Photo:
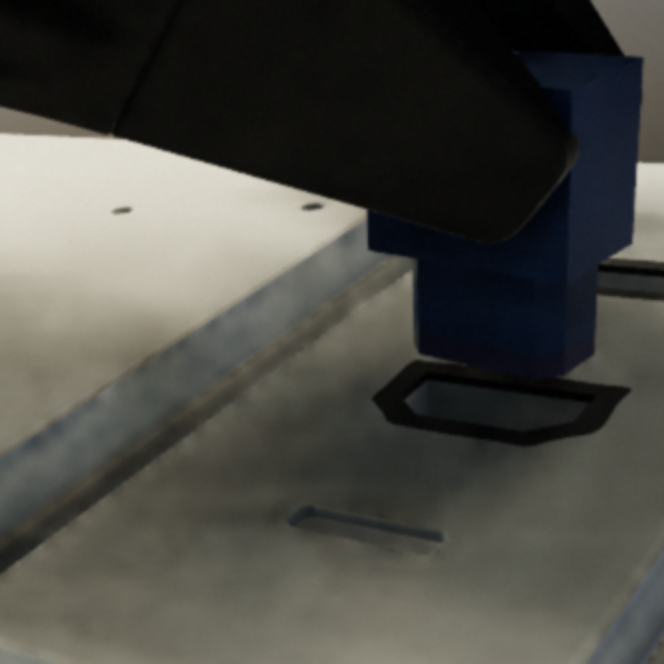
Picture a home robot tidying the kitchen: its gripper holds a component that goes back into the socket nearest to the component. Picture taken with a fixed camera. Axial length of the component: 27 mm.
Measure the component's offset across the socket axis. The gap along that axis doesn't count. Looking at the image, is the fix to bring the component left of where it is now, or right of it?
The fix is to bring it left.
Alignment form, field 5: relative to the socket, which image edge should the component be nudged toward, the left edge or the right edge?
Left edge
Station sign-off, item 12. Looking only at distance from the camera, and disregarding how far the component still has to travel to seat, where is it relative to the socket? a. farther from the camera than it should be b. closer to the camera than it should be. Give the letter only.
b
